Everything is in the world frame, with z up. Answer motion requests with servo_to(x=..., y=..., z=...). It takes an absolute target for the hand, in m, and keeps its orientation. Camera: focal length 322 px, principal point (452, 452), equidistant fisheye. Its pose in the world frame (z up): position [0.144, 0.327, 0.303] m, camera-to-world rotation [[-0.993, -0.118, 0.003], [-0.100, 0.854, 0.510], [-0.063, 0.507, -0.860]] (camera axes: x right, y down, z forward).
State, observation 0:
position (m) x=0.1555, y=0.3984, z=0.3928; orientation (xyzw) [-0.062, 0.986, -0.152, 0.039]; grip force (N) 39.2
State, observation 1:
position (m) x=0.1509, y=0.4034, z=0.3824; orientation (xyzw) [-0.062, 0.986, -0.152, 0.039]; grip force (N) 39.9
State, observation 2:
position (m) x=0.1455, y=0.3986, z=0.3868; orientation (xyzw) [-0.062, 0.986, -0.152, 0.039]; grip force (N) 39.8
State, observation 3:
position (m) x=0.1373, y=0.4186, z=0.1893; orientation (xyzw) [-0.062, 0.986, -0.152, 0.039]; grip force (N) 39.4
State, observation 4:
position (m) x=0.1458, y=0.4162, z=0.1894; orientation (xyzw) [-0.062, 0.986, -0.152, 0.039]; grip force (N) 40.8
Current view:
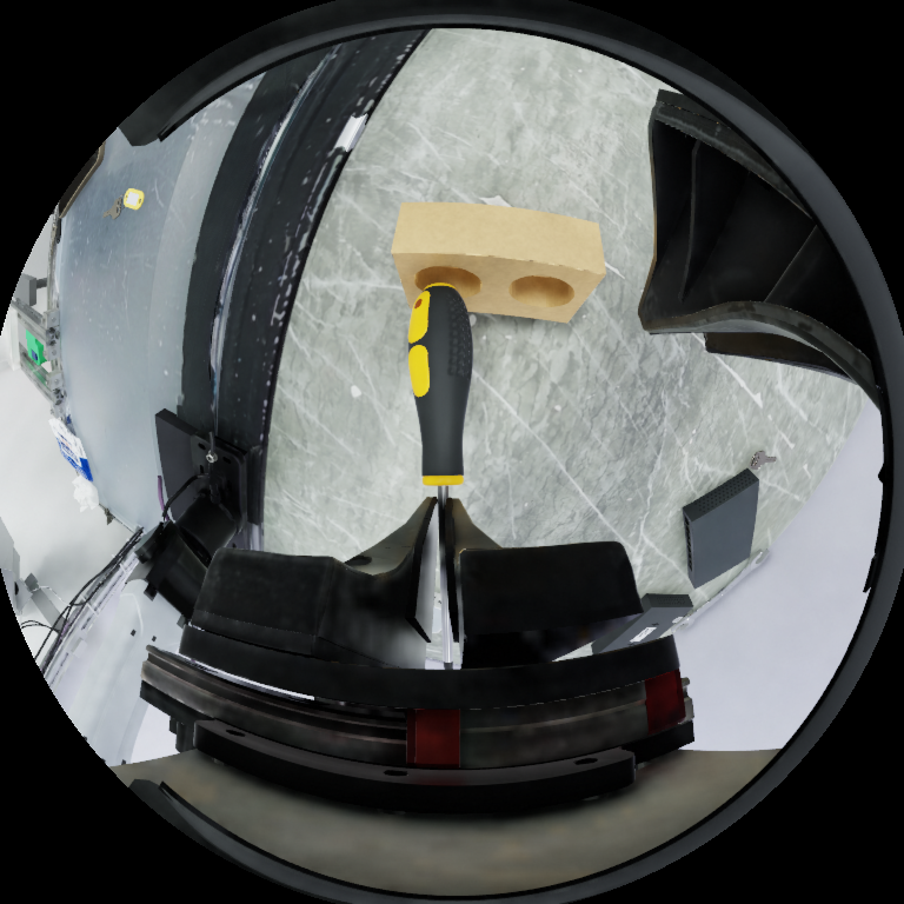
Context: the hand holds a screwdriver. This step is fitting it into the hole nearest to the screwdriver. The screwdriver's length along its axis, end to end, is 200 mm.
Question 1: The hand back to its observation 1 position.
servo_to(x=0.1509, y=0.4034, z=0.3824)
